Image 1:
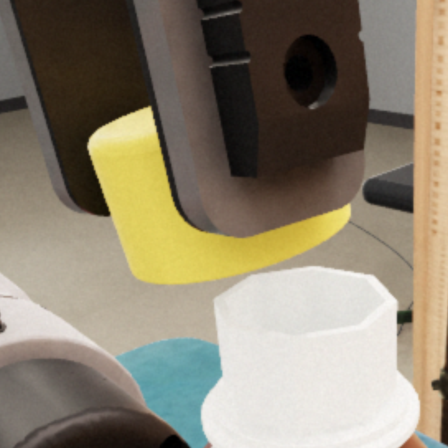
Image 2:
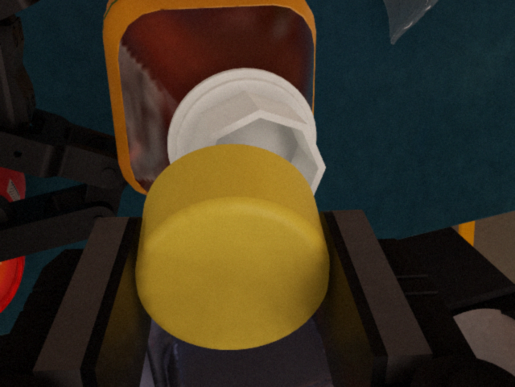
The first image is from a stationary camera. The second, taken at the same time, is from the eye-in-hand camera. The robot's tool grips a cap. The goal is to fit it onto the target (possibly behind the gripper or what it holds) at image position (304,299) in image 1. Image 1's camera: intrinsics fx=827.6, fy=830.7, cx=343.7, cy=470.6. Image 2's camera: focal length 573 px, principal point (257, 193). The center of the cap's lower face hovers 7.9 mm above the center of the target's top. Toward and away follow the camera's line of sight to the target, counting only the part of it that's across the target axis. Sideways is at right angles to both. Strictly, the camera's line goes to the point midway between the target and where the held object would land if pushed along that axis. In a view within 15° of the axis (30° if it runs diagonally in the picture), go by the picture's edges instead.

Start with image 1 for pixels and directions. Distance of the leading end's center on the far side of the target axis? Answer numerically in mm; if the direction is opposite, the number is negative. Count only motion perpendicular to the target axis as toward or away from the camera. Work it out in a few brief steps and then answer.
Image 1: leading end at (241, 238), target at (304, 299)
Image 2: leading end at (230, 220), target at (261, 174)
Let g be the gap along the axis, d the offset away from image 1's camera, and s the offset to the right in image 1
s ≈ -8.1 mm
In image 1 it looks 8.6 mm out along the axis: 0.92 g + 0.38 d + 0.01 s = 8.6
In image 2 it looks 4.2 mm out along the axis: 0.44 g - 0.78 d - 0.44 s = 4.2
Solving: g = 7.9 mm, d = 3.7 mm
Answer: 3.7

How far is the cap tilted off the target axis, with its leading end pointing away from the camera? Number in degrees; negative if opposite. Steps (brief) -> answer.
If it were straight, the cap would be seen about 72° from end-on
It's seen about 75° from end-on
Its tail end leans 75 - 72 = 3° away from the camera, so its leading end points towards the camera
Answer: -3

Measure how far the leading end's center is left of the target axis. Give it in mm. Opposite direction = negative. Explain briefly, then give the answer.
Leading end at (241, 238), target at (304, 299)
Gap along the axis ≈ 7.9 mm
Pushed straight on, it lands at (246, 293)
Its miss has a component of 57.8 px left
Scale that way ≈ 7.11 px/mm
Offset = 57.8 / 7.11 = 8.1 mm
Answer: 8.1

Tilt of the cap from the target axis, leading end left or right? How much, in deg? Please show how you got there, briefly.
Leading end at (241, 238)
10 mm back along its center line: (219, 164)
If it were straight, that would be at (233, 162)
The difference has a component of 14.7 px left
At about 7.71 px/mm, that's 14.7 / 7.71 = 1.9 mm
Its tail end leans asin(1.9 / 10) = 11° that way, so its leading end points right
Answer: Right, 11 deg

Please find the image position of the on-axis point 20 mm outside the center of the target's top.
(296, 149)

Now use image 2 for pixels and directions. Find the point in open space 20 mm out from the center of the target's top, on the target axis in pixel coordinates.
(289, 223)

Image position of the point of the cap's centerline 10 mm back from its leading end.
(232, 255)

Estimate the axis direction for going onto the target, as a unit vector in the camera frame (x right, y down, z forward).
[-0.22, -0.41, 0.88]

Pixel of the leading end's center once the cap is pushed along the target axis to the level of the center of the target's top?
(223, 201)

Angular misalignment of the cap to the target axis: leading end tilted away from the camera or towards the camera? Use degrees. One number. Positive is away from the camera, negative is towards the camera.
-4

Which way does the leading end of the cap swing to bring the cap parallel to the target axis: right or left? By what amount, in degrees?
Left, 11 deg

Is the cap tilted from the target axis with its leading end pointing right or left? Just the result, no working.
Right

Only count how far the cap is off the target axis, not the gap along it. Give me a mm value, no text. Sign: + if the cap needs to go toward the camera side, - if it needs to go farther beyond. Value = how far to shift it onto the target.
1.6

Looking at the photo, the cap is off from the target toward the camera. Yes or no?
No
